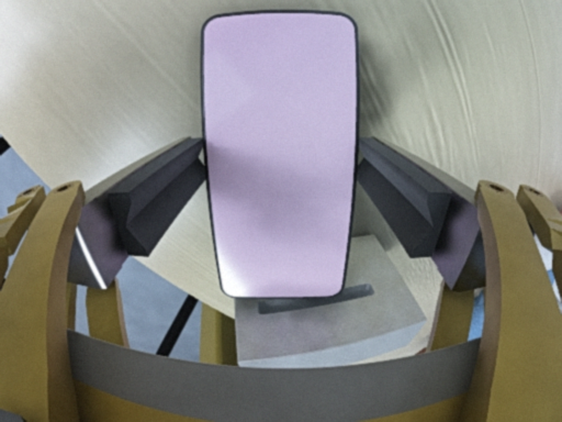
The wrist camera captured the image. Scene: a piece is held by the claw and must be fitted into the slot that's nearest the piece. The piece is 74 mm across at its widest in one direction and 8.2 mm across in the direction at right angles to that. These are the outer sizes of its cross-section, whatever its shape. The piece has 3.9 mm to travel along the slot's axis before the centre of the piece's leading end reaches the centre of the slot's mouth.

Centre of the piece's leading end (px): (282, 296)
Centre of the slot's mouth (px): (318, 299)
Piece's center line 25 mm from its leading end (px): (282, 262)
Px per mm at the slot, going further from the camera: 1.3
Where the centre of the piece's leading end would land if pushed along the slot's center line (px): (282, 300)
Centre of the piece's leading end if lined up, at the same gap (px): (318, 295)
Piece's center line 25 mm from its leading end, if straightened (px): (281, 269)

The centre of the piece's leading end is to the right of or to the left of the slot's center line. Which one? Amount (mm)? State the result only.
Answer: 22.2 mm left

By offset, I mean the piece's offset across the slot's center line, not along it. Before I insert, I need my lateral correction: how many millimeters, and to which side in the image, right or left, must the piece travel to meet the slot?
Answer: 22.2 mm, right

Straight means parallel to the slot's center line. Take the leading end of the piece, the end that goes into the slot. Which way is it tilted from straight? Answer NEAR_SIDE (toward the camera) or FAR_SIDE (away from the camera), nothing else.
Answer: NEAR_SIDE

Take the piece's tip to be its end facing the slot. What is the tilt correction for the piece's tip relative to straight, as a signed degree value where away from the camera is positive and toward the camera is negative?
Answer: +13.5°

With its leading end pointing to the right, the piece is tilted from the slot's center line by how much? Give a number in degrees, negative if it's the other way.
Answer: 1.5

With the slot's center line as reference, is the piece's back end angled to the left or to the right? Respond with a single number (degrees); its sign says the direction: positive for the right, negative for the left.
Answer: -1.5

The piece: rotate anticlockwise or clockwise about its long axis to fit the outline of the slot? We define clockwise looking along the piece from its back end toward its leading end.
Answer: Anticlockwise
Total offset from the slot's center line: 22.3 mm
